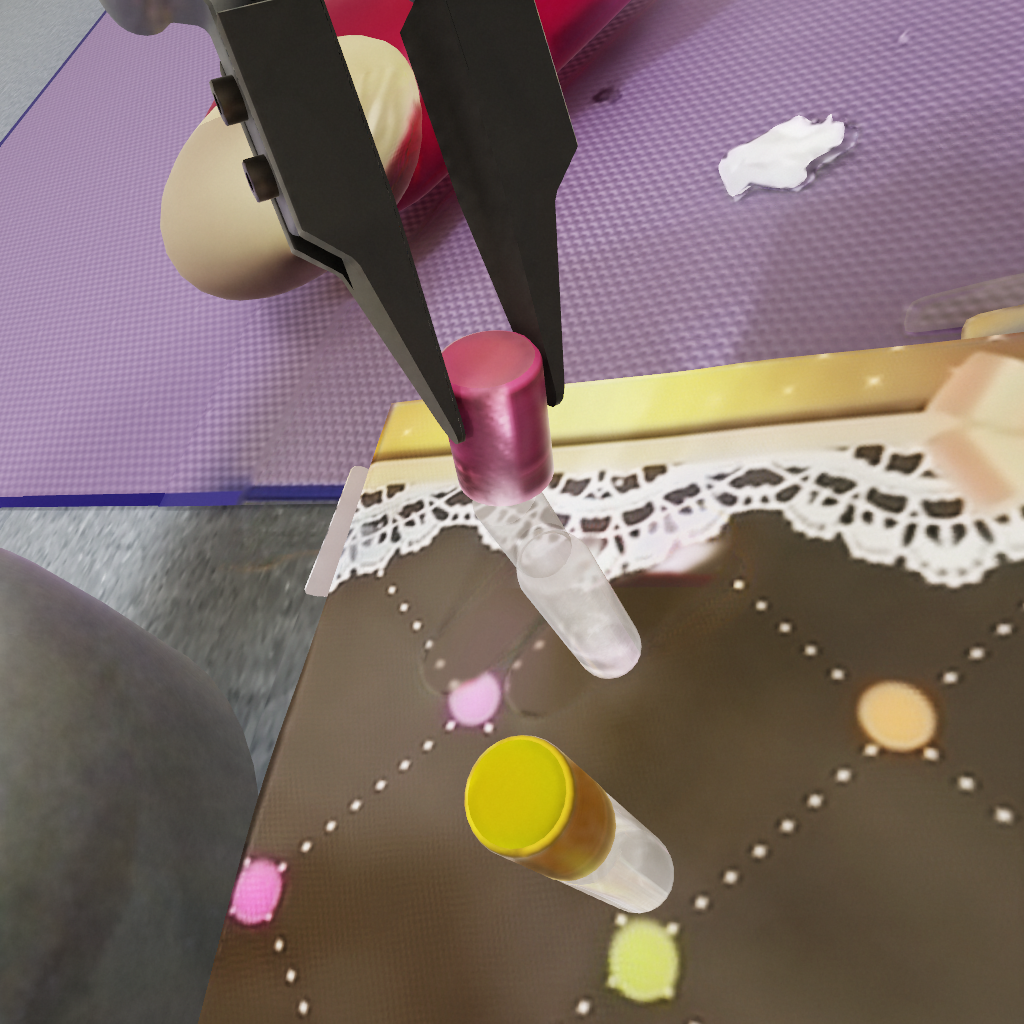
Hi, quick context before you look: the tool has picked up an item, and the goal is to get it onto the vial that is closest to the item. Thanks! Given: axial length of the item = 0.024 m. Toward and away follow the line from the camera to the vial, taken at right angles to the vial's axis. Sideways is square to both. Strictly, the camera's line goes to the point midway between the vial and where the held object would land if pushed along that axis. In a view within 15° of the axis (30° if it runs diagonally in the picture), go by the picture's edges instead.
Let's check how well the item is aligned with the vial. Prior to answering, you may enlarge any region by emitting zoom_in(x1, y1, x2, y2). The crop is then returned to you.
zoom_in(410, 320, 650, 560)
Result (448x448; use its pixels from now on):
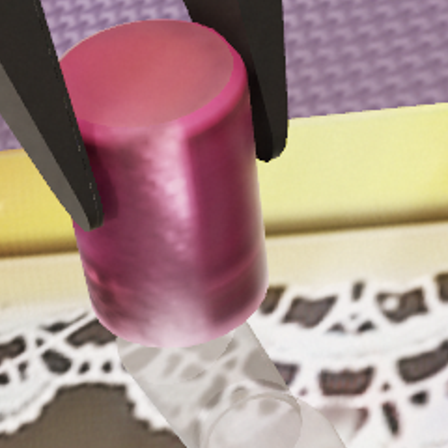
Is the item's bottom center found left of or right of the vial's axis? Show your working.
Bottom at (178, 283), vial at (176, 327)
Gap along the axis ≈ 6.3 mm
Pushed straight on, it lands at (202, 319)
Its miss has a component of 26.8 px right
Scale that way ≈ 10.36 px/mm
Offset = 26.8 / 10.36 = 2.6 mm
=> Right
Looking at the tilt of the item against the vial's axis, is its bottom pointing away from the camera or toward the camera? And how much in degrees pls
Toward, 4 deg
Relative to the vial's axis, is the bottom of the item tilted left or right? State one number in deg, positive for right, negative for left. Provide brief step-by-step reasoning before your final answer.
Bottom at (178, 283)
20 mm back along its center line: (149, 107)
If it were straight, that would be at (90, 150)
The difference has a component of 73.6 px right
At about 12.11 px/mm, that's 73.6 / 12.11 = 6.1 mm
Its tail end leans asin(6.1 / 20) = 18° that way, so its bottom points left
=> -18
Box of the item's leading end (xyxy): [90, 224, 268, 347]
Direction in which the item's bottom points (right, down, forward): [0.12, 0.70, 0.71]
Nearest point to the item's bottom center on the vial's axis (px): (151, 292)
